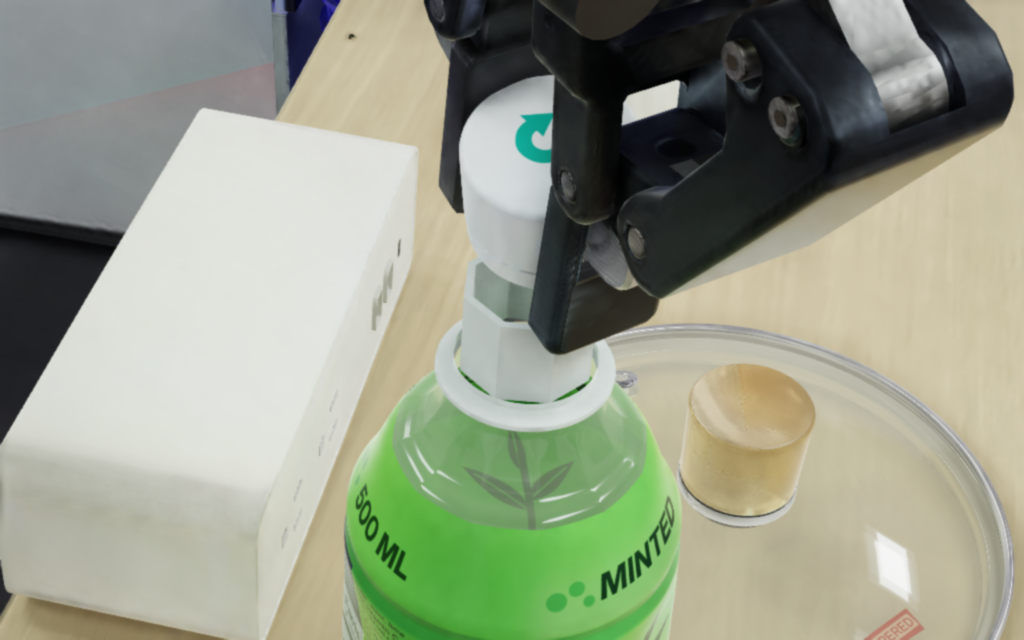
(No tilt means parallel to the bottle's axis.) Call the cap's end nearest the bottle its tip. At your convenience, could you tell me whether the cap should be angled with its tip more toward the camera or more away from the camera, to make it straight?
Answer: Toward
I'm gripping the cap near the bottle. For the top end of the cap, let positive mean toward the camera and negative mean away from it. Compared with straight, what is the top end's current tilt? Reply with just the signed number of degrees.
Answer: 16
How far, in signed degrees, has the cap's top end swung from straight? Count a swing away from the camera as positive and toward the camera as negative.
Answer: -16°
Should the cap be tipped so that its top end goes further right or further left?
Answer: right
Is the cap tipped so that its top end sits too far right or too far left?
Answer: left
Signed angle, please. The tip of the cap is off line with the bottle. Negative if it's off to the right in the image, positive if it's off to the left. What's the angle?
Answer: -5°
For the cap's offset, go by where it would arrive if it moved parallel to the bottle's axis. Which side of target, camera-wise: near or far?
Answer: Far.
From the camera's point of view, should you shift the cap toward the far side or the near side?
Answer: The near side
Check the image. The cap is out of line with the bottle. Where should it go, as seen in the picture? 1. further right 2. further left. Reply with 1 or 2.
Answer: 2
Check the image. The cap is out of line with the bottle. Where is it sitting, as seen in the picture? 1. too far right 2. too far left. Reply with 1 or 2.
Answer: 1
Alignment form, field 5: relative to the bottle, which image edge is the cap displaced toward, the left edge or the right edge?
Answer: Right edge
